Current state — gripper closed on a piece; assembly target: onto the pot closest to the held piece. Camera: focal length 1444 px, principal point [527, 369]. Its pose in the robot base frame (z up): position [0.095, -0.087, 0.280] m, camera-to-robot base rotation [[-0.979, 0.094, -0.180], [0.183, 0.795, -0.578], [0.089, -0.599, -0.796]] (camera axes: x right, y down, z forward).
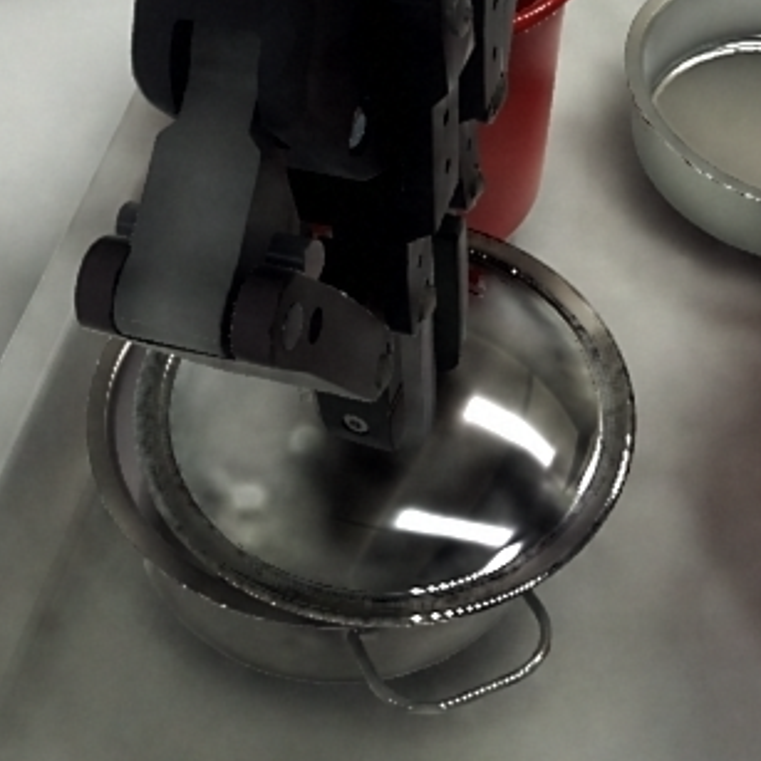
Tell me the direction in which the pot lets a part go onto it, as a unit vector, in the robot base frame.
[0.00, 0.00, -1.00]
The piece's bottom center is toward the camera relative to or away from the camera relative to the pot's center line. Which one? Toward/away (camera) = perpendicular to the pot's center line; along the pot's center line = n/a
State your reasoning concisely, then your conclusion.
Bottom at [387, 406], pot at [343, 401]
Gap along the axis ≈ 4.2 mm
Pushed straight on, it lands at [387, 418]
Its miss has a component of 17.5 px toward the camera
Scale that way ≈ 4.15 px/mm
Offset = 17.5 / 4.15 = 4.2 mm
Final answer: toward
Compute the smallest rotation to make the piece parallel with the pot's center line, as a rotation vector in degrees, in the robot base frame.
[0, 0, 0]
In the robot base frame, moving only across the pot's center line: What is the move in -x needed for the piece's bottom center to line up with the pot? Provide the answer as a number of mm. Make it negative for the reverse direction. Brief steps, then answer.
Move right ≈ -8.6 mm, along [-0.99, 0.12, 0.00]
Move away from the camera ≈ 4.2 mm, along [-0.12, -0.99, 0.00]
x: -8.6 × -0.99 + 4.2 × -0.12 = 8.0 mm
Final answer: -8.0
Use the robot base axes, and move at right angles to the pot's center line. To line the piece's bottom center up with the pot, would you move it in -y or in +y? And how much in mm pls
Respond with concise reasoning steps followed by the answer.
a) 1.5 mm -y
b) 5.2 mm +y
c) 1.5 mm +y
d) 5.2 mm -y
Move right ≈ -8.6 mm, along [-0.99, 0.12, 0.00]
Move away from the camera ≈ 4.2 mm, along [-0.12, -0.99, 0.00]
y: -8.6 × 0.12 + 4.2 × -0.99 = -5.2 mm
Final answer: d
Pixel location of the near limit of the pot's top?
[341, 629]
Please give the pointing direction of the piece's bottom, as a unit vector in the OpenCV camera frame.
[-0.10, 0.60, 0.80]
